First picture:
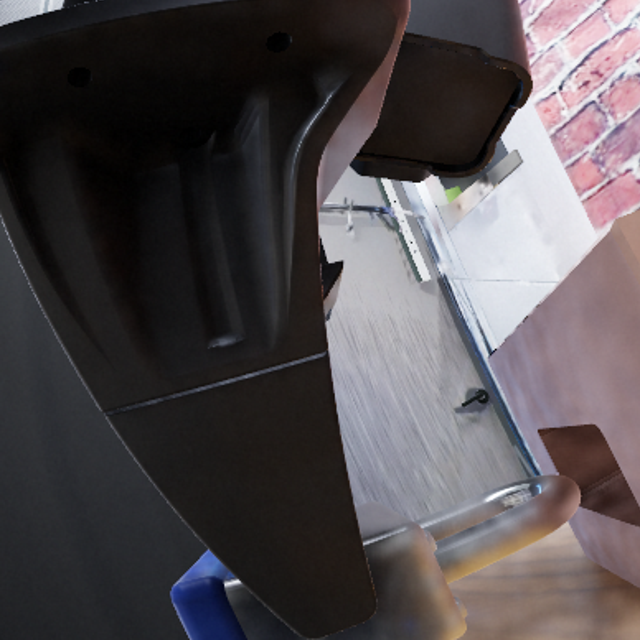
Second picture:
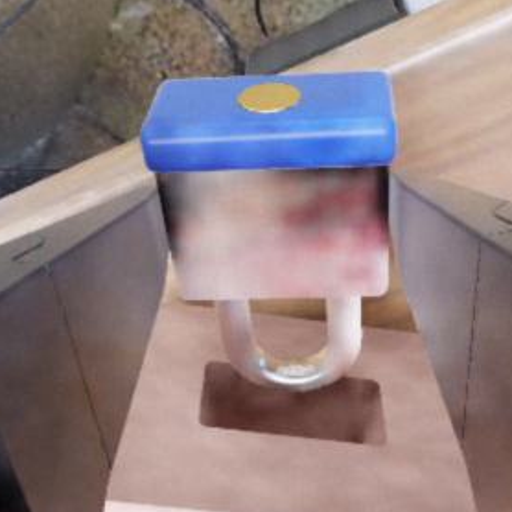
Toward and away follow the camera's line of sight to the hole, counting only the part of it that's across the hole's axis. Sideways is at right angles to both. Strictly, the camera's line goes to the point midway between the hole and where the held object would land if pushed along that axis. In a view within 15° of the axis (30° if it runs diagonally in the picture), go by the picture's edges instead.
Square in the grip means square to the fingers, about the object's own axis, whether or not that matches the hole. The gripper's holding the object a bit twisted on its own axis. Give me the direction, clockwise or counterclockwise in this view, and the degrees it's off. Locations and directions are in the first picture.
Clockwise, 4°
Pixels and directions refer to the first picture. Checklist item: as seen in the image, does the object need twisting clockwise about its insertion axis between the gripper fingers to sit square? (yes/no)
No
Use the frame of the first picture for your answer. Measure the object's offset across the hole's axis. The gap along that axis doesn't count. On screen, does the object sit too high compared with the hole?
No
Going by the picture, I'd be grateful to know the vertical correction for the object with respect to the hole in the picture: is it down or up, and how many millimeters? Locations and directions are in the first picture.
Up, 0.6 mm
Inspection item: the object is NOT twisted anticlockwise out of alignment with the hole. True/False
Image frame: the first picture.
True
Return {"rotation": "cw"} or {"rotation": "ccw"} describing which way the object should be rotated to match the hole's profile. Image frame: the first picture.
{"rotation": "ccw"}
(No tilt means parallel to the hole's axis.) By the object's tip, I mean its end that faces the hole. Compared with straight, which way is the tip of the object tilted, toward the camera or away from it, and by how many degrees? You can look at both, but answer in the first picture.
Away from the camera, 13°
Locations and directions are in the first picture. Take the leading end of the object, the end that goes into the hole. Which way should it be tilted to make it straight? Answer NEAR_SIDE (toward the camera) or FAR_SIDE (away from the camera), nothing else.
NEAR_SIDE
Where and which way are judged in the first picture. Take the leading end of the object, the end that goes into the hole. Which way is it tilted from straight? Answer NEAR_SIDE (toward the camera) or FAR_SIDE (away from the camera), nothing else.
FAR_SIDE
